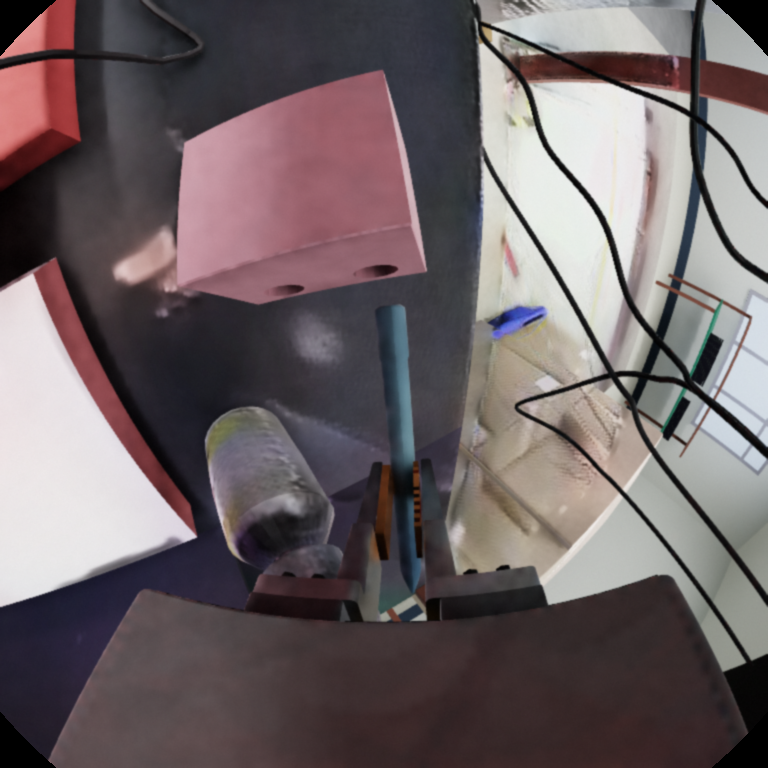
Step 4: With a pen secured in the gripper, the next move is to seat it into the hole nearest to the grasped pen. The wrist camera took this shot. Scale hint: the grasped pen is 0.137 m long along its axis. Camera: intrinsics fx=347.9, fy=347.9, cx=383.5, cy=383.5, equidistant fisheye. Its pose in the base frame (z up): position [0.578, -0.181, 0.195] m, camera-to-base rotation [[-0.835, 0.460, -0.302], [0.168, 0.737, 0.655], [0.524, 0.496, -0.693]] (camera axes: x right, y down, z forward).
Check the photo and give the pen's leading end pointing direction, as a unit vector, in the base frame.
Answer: [-0.31, -0.87, -0.38]
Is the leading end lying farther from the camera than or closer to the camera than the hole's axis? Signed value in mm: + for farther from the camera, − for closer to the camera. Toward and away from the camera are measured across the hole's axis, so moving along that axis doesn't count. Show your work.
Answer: Leading end at [389, 305], hole at [375, 271]
Gap along the axis ≈ 10.8 mm
Pushed straight in, it lands at [385, 276]
Its miss has a component of 6.4 px farther from the camera
Scale that way ≈ 0.7 px/mm
Offset = 6.4 / 0.7 = 9.1 mm
=> 9.1
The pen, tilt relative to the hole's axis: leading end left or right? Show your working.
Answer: Leading end at [389, 305]
50 mm back along its center line: [400, 435]
If it were straight, that would be at [406, 440]
The difference has a component of 5.1 px left
At about 2.63 px/mm, that's 5.1 / 2.63 = 1.9 mm
Its tail end leans asin(1.9 / 50) = 2° that way, so its leading end points right
=> right
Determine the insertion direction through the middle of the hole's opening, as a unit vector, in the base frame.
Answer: [-0.33, -0.79, -0.52]
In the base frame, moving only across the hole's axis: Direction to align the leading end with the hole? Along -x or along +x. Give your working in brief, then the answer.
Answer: Move right ≈ -3.3 mm, along [-0.88, 0.05, 0.48]
Move farther from the camera ≈ -9.1 mm, along [-0.35, 0.61, -0.71]
x: -3.3 × -0.88 + -9.1 × -0.35 = 6.1 mm
=> +x
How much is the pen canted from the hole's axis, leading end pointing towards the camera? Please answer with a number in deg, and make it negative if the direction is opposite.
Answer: 9
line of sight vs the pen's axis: 90°
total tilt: 9°
